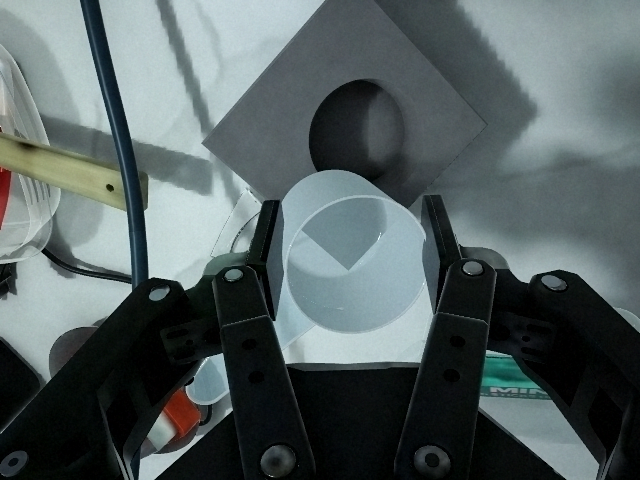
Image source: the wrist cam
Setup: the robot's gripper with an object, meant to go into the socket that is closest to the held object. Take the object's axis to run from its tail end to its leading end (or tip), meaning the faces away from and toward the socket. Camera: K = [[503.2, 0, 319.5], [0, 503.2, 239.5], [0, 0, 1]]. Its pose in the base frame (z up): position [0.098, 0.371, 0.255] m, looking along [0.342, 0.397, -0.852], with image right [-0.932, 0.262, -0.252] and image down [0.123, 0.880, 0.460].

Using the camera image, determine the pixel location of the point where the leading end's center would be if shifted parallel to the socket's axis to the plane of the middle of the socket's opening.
[328, 219]

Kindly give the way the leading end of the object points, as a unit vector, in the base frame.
[0.43, 0.04, -0.90]

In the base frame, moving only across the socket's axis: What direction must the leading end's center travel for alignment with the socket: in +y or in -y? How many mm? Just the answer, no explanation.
26.6 mm -y

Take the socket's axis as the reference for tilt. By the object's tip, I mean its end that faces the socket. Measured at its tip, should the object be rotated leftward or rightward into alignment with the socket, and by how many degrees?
Rightward, 2°

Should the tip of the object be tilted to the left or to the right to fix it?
The tip should be tilted to the right.

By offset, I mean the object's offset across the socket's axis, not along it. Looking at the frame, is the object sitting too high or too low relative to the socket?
Too low

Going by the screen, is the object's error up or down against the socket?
The error is down on the screen.

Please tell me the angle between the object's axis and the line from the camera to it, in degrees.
20

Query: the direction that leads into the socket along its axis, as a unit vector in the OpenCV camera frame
[-0.13, -0.29, 0.95]

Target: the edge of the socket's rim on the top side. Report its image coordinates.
[369, 78]

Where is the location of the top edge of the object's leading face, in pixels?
[331, 169]

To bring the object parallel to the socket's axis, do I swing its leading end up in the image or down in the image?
Down

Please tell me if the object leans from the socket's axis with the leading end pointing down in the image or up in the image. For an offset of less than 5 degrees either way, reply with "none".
none

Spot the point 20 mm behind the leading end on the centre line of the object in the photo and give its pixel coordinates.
[341, 239]

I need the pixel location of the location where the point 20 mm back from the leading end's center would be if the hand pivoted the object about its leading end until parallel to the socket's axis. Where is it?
[339, 237]

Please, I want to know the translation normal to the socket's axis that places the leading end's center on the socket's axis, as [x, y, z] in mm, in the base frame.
[-21.0, -26.6, -12.0]

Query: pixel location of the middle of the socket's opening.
[367, 140]

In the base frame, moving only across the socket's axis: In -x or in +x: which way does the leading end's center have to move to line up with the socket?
-x

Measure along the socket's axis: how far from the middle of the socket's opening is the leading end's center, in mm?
Unclear from nearly end-on: about 0 to 13 mm. A look from the side would settle it.

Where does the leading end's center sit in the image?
[331, 223]

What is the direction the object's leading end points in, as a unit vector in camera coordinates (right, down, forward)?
[-0.17, -0.32, 0.93]
